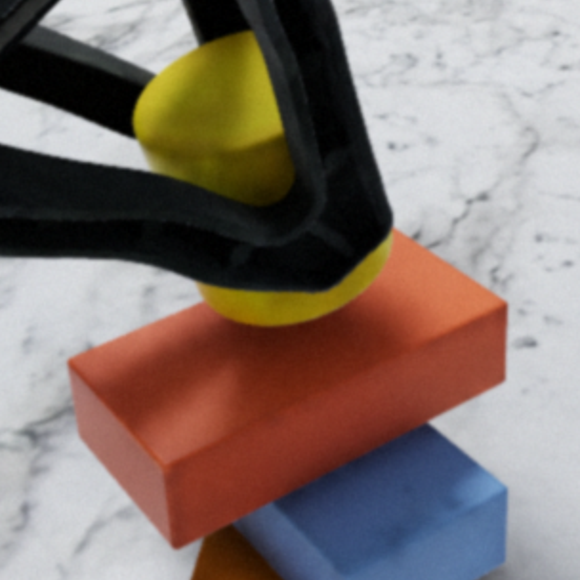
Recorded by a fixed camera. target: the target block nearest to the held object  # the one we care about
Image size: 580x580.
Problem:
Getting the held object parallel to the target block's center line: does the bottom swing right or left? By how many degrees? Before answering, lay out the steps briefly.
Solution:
Bottom at (293,256)
30 mm back along its center line: (237,92)
If it were straight, that would be at (283,72)
The difference has a component of 46.3 px left
At about 7.38 px/mm, that's 46.3 / 7.38 = 6.3 mm
Its upper end leans asin(6.3 / 30) = 12° that way, so its bottom points right
=> left, 12 deg

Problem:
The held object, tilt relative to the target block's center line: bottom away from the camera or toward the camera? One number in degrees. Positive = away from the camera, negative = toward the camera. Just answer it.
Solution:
7

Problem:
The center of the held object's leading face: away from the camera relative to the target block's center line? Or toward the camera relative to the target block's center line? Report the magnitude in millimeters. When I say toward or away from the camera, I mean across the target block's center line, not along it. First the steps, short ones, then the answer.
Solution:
Bottom at (293,256), target block at (289,329)
Gap along the axis ≈ 9.9 mm
Pushed straight on, it lands at (297,311)
Its miss has a component of 18.0 px away from the camera
Scale that way ≈ 4.01 px/mm
Offset = 18.0 / 4.01 = 4.5 mm
=> away, 4.5 mm
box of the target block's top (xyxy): [63, 219, 512, 470]
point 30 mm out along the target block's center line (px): (278,152)
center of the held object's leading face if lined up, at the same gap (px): (285,274)
